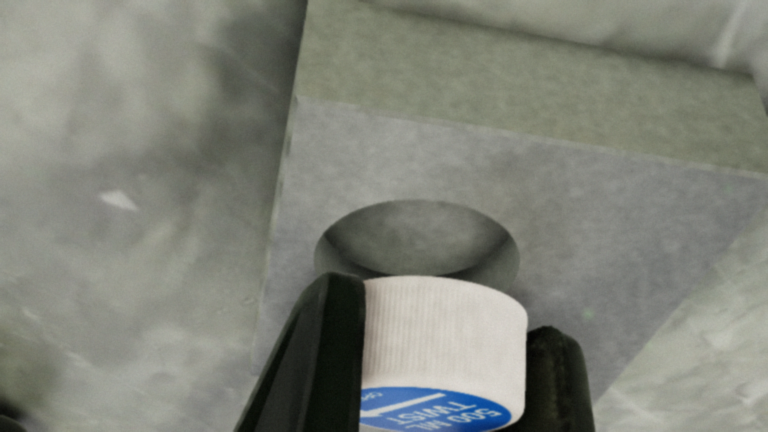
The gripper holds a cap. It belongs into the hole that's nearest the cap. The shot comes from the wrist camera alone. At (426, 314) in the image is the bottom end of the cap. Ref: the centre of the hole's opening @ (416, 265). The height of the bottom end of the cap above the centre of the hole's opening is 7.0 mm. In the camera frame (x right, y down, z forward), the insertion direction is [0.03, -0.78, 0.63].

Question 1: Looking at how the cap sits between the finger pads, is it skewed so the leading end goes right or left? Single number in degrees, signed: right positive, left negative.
+0.1
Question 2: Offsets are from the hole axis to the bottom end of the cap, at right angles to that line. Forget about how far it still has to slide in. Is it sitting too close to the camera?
No
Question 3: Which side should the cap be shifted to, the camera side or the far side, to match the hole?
The camera side, 2.8 mm.
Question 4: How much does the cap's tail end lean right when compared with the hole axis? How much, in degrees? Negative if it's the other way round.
-3.4
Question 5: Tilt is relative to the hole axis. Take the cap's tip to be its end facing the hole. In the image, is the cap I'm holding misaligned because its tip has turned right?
Yes
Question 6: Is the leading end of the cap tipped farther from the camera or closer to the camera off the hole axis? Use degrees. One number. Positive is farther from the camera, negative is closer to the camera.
-12.4
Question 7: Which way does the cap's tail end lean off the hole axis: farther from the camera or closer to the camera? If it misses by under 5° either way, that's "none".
farther
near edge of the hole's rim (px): (415, 198)
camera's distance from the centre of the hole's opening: 13.4 cm
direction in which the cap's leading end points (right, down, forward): [0.08, -0.89, 0.45]
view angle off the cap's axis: 69.6°
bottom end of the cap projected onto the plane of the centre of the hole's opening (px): (426, 276)
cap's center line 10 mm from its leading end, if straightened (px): (426, 373)
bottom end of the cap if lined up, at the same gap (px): (416, 304)
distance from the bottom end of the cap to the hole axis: 3.2 mm
